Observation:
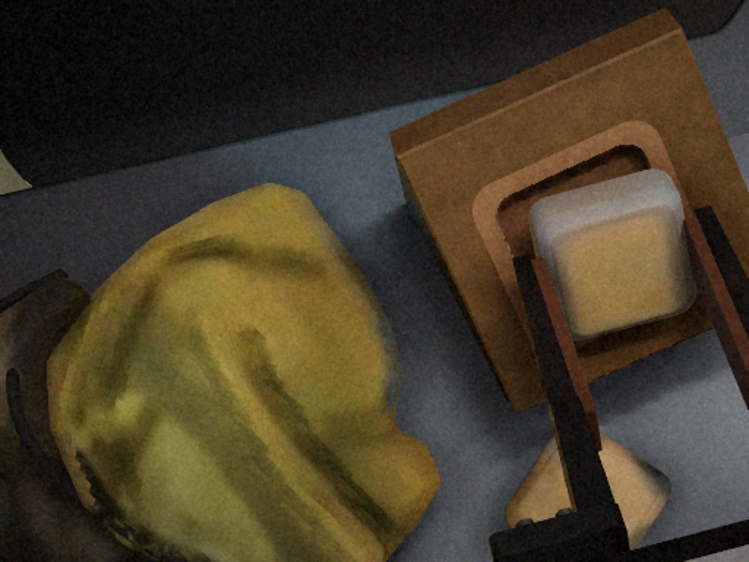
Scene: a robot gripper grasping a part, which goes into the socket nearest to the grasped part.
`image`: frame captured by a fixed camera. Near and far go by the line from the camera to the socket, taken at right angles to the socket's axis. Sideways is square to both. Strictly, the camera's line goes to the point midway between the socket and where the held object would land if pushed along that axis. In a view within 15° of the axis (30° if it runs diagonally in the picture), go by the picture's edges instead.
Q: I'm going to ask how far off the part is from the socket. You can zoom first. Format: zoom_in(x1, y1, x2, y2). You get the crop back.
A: zoom_in(369, 40, 749, 420)
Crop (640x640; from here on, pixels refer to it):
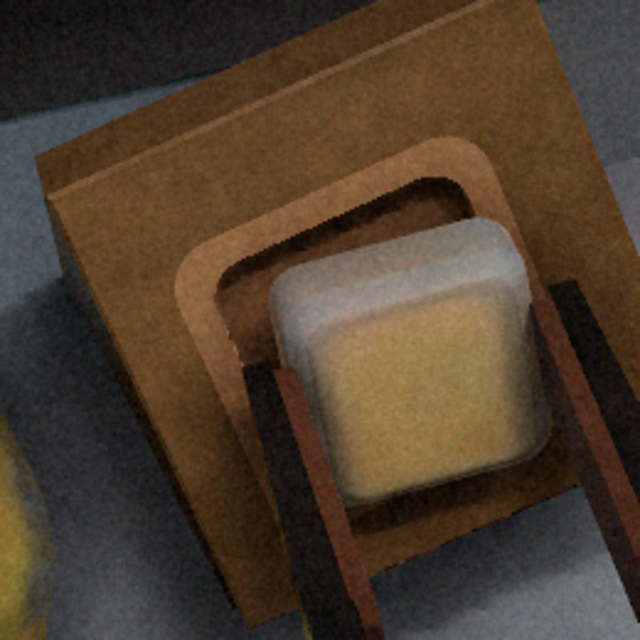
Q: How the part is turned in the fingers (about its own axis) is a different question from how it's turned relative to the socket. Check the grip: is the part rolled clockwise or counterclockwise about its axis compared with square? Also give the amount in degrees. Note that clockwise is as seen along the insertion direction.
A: 0°
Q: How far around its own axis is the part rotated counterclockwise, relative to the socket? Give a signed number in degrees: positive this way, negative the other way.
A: -11
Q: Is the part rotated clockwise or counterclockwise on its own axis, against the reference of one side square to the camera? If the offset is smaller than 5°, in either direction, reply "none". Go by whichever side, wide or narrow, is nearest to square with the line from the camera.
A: Clockwise
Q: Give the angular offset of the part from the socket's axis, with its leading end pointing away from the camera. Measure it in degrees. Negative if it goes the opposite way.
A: -8
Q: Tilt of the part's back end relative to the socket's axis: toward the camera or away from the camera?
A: Away
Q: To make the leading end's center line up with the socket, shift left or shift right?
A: Left
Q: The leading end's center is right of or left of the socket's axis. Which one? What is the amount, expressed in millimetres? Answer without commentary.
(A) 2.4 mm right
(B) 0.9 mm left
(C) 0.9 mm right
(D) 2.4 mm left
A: A
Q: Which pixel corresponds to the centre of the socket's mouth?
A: (378, 337)
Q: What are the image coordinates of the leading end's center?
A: (403, 345)
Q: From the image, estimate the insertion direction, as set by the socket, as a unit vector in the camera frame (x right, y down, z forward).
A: [-0.08, -0.36, 0.93]
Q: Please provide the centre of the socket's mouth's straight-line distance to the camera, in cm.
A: 50.5 cm
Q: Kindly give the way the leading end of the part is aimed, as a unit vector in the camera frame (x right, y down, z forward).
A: [-0.13, -0.48, 0.87]
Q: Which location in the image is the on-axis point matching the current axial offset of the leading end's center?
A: (383, 347)
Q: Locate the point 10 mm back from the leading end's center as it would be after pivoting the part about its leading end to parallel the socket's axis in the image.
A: (416, 371)
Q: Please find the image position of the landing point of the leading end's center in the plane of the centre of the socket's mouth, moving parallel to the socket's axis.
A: (398, 336)
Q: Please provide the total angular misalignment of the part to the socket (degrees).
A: 8°
